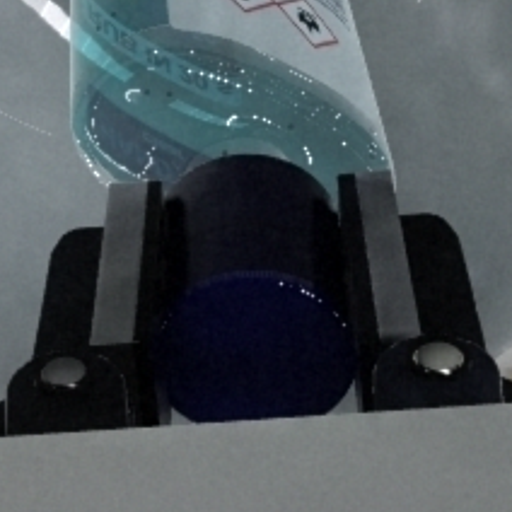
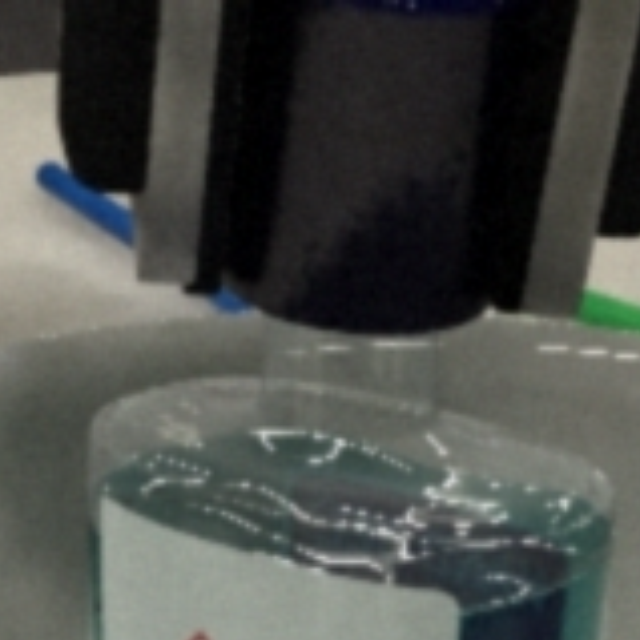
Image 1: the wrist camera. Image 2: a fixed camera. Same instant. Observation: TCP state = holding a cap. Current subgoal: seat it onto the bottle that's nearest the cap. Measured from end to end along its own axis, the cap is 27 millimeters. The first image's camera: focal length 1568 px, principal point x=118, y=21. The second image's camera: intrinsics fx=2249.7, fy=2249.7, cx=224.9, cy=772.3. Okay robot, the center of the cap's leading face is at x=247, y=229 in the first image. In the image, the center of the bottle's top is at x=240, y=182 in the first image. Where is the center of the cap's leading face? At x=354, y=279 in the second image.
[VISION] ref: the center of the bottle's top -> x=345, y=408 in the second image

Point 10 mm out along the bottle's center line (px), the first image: x=247, y=230
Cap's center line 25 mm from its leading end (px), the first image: x=253, y=354
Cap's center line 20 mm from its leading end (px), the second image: x=382, y=38
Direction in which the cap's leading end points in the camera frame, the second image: [-0.08, 0.82, 0.56]
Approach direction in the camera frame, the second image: [-0.01, 0.88, 0.48]
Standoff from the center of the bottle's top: 11.9 mm
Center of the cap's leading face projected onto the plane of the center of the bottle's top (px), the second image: x=348, y=415
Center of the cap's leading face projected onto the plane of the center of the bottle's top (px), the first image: x=238, y=172

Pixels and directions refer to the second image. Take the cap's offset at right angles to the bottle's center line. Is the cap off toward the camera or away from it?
toward

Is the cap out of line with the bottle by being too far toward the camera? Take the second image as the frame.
Yes

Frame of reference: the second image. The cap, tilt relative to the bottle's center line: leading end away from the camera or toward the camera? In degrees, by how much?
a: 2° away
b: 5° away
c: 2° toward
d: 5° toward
b

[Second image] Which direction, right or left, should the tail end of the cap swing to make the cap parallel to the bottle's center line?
Left
